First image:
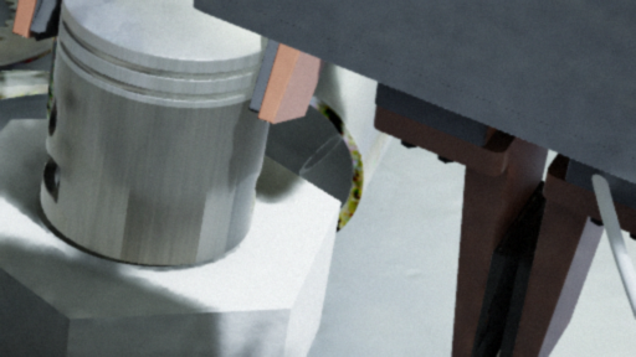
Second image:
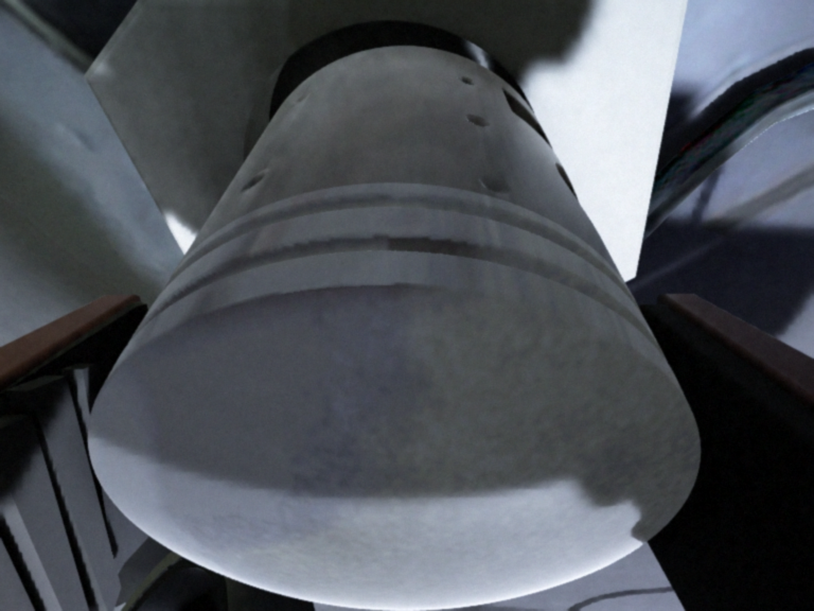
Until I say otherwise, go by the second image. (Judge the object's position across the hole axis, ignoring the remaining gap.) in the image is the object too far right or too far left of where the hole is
too far right

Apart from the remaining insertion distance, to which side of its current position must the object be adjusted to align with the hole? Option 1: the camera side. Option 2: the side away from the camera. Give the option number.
1
